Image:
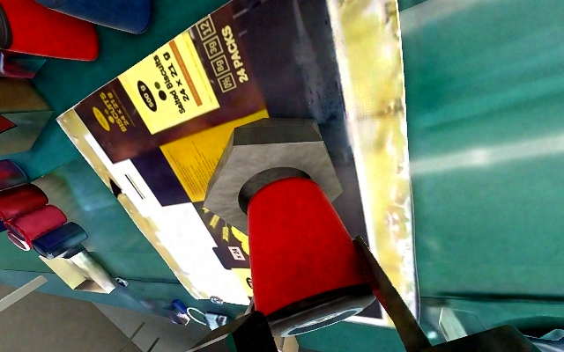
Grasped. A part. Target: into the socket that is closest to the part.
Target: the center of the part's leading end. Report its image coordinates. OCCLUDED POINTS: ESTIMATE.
[286, 205]
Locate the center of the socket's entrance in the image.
[278, 198]
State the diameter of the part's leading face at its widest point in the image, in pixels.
77 px
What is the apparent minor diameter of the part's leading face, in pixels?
47 px
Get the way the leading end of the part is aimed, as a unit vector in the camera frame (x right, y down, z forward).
[-0.22, -0.65, 0.73]
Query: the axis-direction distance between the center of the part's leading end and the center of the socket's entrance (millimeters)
10.0 mm
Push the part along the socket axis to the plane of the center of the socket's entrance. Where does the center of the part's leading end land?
[284, 197]
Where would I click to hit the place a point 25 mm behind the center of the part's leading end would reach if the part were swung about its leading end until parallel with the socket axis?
[292, 227]
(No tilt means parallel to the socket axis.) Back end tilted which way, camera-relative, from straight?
Away from the camera.
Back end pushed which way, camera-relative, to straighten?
Toward the camera.
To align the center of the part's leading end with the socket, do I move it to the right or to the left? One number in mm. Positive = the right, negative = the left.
-6.2
